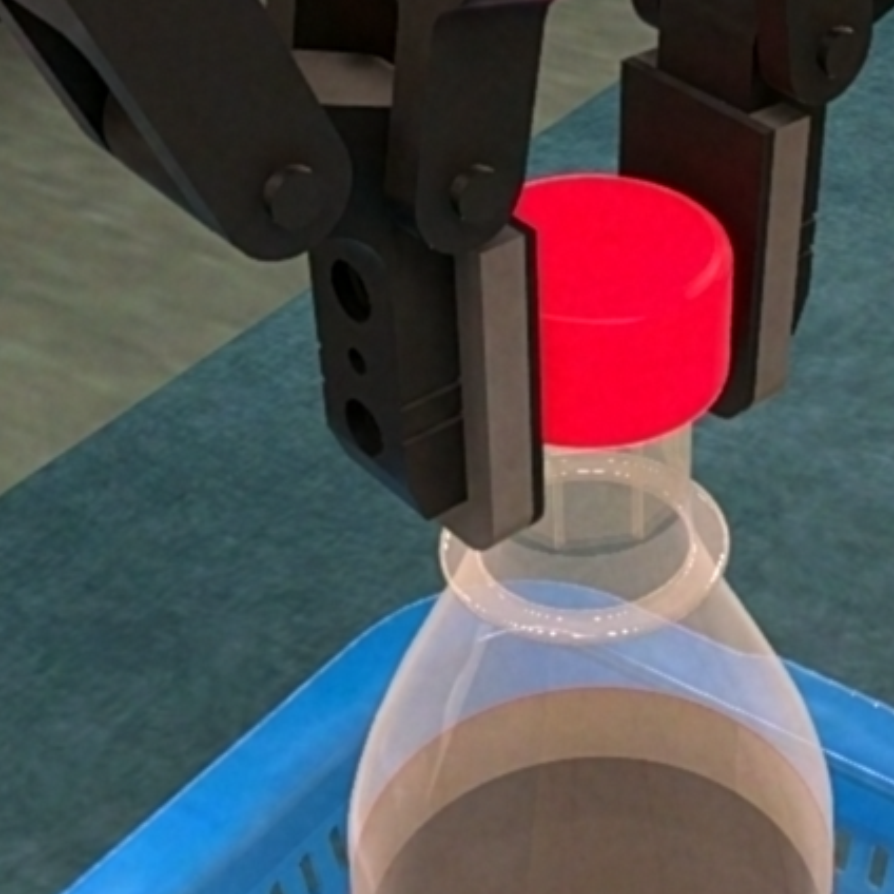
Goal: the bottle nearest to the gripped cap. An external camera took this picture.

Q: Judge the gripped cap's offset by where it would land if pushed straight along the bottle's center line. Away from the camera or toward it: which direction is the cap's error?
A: Away from the camera.
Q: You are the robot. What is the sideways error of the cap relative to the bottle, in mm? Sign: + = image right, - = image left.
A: +1.2 mm
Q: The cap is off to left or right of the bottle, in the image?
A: Right
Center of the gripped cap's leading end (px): (591, 371)
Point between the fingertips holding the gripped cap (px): (582, 386)
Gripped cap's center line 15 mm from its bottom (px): (590, 254)
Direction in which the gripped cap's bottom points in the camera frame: [-0.02, 0.81, 0.59]
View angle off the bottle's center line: 54°
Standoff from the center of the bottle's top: 1.2 mm
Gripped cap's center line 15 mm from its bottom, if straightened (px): (588, 253)
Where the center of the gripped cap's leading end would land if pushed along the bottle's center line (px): (591, 380)
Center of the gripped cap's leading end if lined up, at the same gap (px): (580, 379)
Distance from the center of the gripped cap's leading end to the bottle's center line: 1.9 mm
